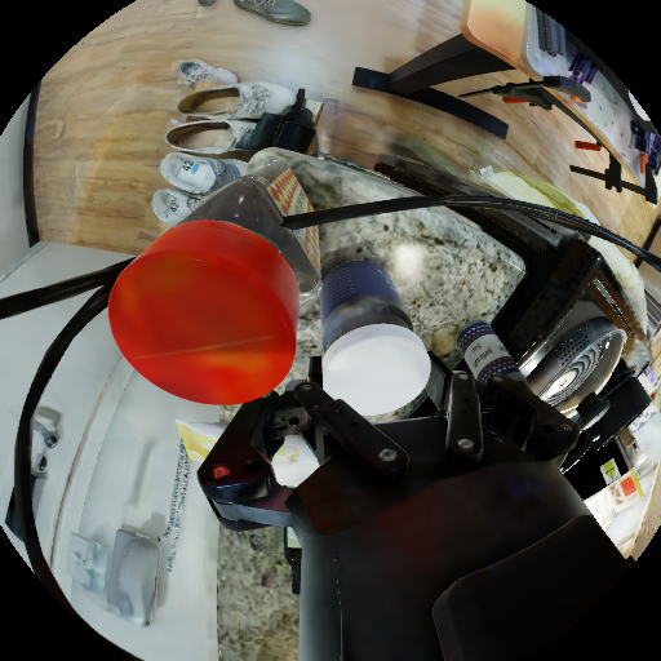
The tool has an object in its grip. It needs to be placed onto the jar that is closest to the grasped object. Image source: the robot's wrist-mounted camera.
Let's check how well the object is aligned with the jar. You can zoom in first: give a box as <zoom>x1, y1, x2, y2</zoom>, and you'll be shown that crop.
<zoom>290, 290, 450, 450</zoom>
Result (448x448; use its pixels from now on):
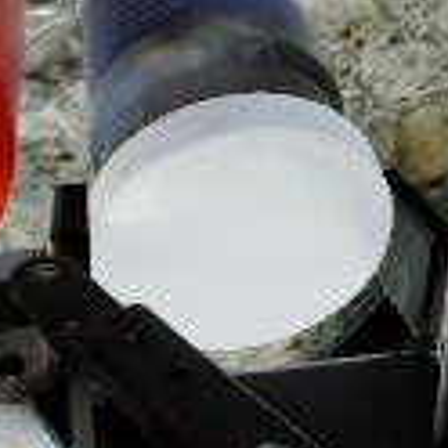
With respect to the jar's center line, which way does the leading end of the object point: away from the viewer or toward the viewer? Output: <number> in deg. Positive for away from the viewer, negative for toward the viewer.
7
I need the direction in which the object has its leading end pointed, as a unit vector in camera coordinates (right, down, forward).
[-0.03, -0.57, 0.82]
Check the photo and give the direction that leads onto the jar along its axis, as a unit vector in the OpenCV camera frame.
[-0.07, -0.65, 0.76]
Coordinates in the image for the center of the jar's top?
[230, 190]
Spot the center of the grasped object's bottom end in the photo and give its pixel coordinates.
[235, 219]
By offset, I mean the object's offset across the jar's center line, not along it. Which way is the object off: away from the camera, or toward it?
toward
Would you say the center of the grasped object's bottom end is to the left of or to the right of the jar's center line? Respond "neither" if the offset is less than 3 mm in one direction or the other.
neither
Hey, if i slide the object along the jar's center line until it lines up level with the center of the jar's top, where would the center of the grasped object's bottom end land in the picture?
[225, 180]
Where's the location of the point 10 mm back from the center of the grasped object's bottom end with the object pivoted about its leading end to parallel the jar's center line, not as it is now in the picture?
[244, 255]
